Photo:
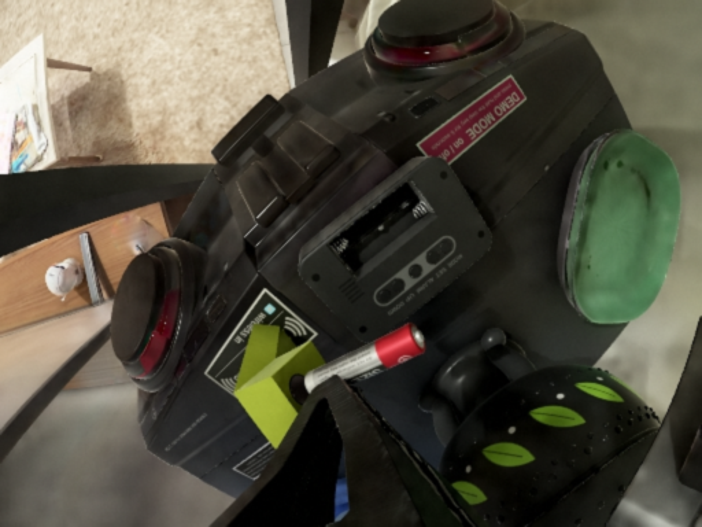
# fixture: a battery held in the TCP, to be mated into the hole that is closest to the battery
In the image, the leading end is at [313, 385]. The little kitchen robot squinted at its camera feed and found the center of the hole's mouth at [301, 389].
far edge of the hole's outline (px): [310, 386]
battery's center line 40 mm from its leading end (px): [409, 341]
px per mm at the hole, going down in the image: 2.6
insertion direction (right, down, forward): [-0.77, 0.50, 0.40]
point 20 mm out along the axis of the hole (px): [341, 373]
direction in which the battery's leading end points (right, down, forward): [-0.79, 0.50, 0.36]
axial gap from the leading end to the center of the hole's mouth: 8.7 mm
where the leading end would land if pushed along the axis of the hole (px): [297, 391]
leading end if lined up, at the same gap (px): [318, 383]
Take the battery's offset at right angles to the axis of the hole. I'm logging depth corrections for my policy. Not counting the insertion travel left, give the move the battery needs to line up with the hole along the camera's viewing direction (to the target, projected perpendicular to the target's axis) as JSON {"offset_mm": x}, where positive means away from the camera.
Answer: {"offset_mm": 3.0}
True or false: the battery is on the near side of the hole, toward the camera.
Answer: True
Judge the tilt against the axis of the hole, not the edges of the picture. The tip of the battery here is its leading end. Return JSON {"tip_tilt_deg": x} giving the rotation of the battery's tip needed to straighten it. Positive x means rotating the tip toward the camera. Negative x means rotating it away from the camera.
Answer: {"tip_tilt_deg": -2}
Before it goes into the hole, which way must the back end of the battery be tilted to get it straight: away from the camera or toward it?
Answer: The back end must be tilted 2° toward the camera.
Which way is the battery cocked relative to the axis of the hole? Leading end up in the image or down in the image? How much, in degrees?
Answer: 0°
